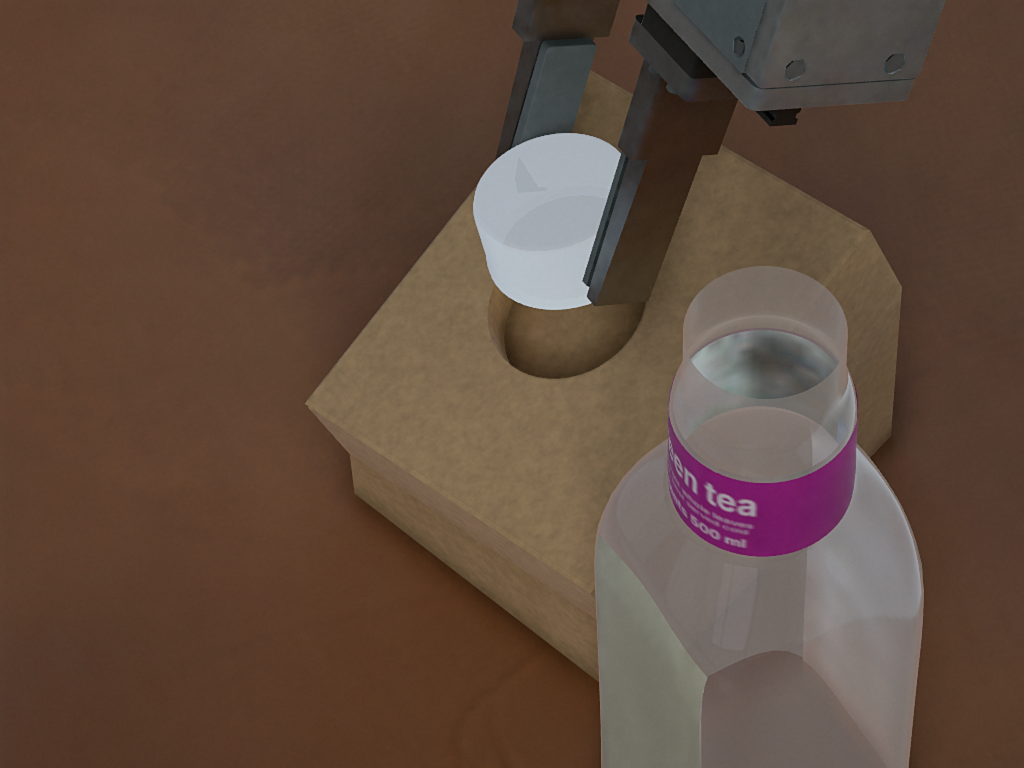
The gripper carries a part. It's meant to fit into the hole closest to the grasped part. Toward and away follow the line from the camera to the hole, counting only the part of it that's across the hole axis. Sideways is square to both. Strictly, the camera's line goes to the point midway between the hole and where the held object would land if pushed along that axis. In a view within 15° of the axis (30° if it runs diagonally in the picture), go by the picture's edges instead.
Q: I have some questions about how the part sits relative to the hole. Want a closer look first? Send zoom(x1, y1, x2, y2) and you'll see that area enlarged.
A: zoom(330, 70, 740, 480)
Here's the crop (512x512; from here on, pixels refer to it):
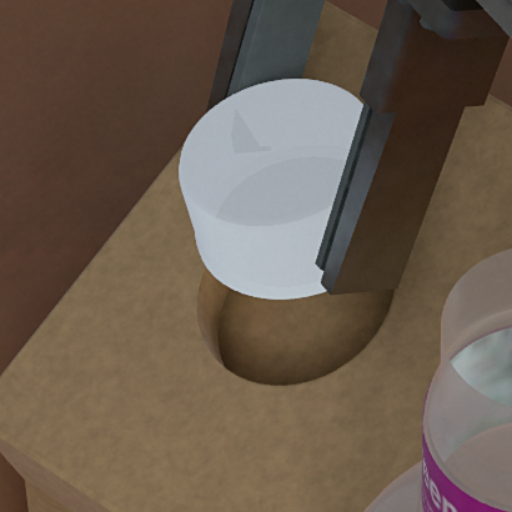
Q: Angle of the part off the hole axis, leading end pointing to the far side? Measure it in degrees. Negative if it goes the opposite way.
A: -9
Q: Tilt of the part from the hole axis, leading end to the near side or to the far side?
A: near side
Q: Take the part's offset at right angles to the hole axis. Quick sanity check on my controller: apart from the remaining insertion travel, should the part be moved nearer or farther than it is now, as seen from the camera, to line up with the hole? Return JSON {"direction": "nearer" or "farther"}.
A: {"direction": "nearer"}
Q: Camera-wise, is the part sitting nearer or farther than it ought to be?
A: farther
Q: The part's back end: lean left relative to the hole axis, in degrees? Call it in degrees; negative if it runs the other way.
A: -13
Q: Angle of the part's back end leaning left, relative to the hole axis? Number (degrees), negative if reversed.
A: -13
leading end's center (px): x=298, y=221
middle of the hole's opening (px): x=295, y=290
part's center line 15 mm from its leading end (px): x=282, y=168
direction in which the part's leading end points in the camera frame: [0.21, 0.64, 0.73]
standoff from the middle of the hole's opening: 10.4 mm
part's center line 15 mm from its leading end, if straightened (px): x=273, y=185
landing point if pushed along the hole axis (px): x=315, y=245
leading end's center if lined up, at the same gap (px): x=278, y=266
